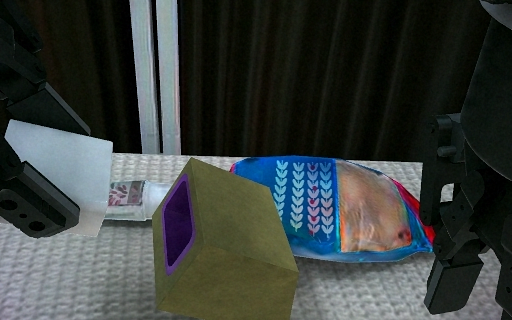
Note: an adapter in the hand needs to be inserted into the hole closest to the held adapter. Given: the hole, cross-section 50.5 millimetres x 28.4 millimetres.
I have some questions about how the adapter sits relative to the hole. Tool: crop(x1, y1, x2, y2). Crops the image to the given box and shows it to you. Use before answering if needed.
crop(0, 30, 290, 320)
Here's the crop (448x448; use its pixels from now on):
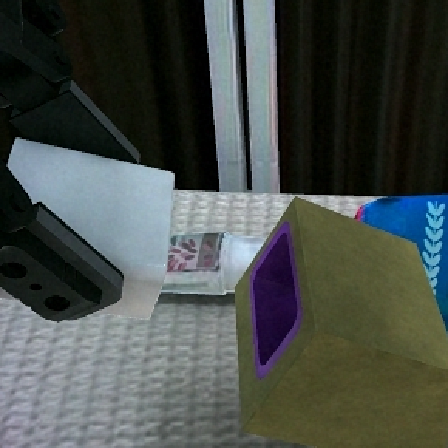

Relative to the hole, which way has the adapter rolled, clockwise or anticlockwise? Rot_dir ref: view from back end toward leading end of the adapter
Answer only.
Clockwise

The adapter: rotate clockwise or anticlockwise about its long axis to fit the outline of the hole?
Anticlockwise

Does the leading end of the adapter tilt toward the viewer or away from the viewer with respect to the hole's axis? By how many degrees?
Toward, 5.3°

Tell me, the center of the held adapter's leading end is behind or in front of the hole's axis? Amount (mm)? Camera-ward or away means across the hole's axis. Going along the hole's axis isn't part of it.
In front, 15.4 mm

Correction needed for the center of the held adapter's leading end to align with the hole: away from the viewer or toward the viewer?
Away

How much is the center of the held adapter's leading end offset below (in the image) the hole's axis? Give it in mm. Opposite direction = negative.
-5.5

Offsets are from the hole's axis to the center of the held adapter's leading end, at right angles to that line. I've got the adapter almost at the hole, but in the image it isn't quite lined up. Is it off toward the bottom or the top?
top

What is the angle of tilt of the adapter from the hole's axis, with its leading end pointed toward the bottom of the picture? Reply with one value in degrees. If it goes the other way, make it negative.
-7.7
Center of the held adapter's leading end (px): (162, 243)
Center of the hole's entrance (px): (273, 296)
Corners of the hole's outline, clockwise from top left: (286, 227), (298, 318), (260, 372), (252, 277)
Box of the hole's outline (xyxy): [252, 227, 298, 372]
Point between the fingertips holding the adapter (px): (98, 226)
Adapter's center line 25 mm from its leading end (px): (81, 228)
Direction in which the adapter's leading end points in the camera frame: [0.89, 0.21, 0.40]
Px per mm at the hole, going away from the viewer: 1.0
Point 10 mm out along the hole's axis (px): (249, 288)
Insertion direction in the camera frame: [0.82, 0.34, 0.47]
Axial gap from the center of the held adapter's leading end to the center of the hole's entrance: 49.0 mm
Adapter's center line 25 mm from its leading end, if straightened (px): (84, 218)
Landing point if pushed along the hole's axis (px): (293, 286)
